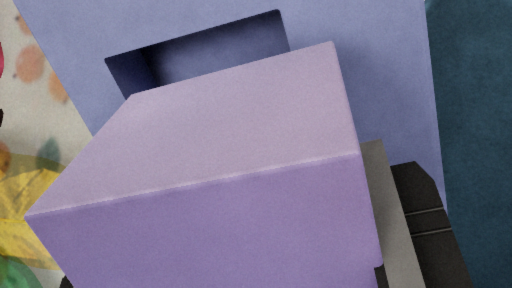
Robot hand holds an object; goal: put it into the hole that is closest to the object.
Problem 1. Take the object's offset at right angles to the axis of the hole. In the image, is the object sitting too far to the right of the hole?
Yes
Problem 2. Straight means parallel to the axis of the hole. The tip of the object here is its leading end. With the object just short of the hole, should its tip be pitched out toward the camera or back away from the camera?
Out toward the camera
